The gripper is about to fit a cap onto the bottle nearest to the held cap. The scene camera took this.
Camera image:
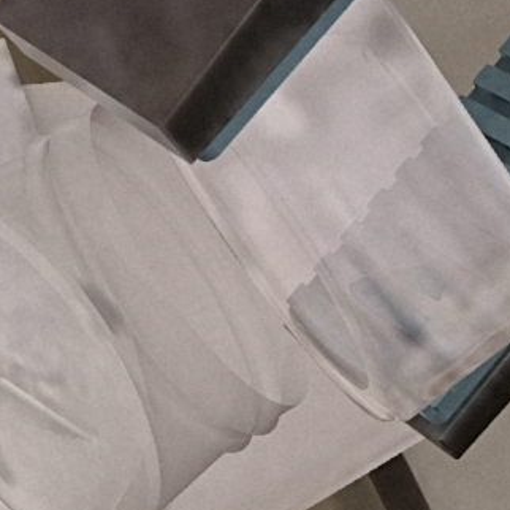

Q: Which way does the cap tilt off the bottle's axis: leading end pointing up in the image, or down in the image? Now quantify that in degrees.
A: down, 1°
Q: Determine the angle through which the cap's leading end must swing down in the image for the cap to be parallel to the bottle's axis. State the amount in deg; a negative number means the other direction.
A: -1
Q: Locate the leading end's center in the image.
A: [258, 226]
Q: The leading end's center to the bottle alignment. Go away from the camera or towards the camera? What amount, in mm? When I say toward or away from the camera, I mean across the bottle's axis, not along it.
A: away, 1.5 mm
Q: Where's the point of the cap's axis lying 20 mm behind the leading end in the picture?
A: [449, 94]
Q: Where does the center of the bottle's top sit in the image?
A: [176, 269]
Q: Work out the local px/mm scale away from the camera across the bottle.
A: 3.3
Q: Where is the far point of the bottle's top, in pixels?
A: [218, 242]
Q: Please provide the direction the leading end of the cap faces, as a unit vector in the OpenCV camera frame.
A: [-0.82, 0.56, 0.13]
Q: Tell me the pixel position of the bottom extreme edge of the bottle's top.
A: [281, 425]
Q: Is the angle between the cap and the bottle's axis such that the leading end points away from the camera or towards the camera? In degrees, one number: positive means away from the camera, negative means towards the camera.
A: -6
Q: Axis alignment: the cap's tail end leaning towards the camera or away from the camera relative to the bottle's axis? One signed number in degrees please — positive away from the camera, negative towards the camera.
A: 6
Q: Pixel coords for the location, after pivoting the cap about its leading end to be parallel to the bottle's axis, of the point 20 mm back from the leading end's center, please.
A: [450, 97]
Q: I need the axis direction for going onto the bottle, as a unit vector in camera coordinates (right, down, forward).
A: [-0.81, 0.53, 0.23]
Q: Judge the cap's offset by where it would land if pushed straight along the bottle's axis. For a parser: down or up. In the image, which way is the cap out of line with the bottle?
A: down
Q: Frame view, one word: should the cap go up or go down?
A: up
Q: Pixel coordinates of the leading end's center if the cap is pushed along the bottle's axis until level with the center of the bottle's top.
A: [177, 280]
